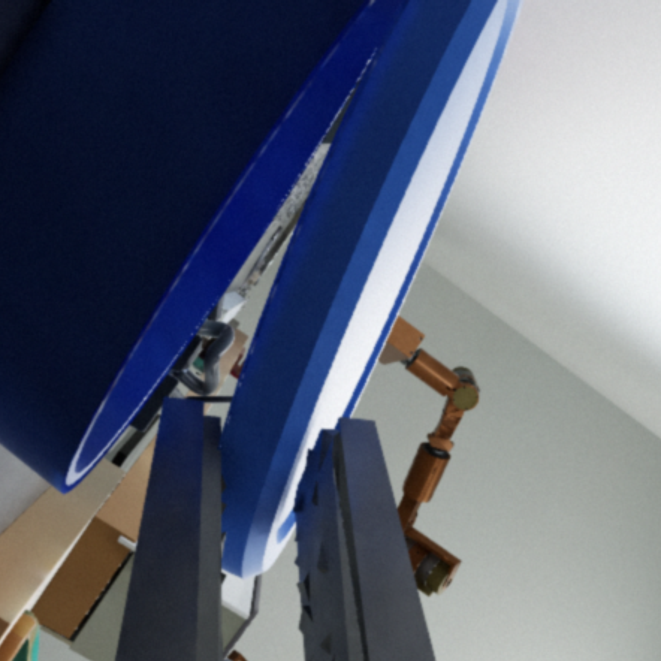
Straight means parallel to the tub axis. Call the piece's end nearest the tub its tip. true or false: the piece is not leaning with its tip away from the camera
false
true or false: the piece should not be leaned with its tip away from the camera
true
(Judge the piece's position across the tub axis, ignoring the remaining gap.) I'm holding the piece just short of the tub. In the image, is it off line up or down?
up
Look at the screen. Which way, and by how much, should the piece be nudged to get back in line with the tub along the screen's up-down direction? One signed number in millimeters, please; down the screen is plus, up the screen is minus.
+6.2 mm
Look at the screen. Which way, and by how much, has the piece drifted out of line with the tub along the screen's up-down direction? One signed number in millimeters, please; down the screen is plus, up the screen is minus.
-6.2 mm
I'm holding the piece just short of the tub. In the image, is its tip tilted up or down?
Down
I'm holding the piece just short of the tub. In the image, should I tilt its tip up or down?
Up
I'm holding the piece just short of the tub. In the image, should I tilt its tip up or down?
Up
